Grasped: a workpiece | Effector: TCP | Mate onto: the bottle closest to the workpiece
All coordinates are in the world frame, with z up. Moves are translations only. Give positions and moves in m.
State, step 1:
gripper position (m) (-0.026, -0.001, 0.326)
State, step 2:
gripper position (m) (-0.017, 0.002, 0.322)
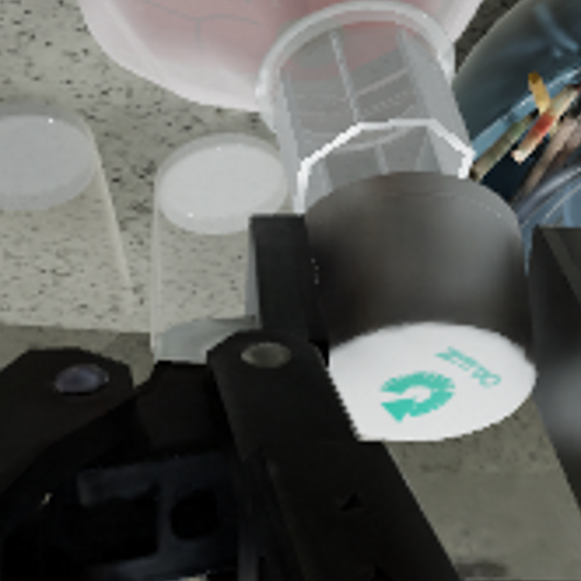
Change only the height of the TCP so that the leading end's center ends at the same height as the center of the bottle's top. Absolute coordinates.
(-0.017, 0.002, 0.310)
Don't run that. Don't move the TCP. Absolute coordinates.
(-0.017, 0.002, 0.322)
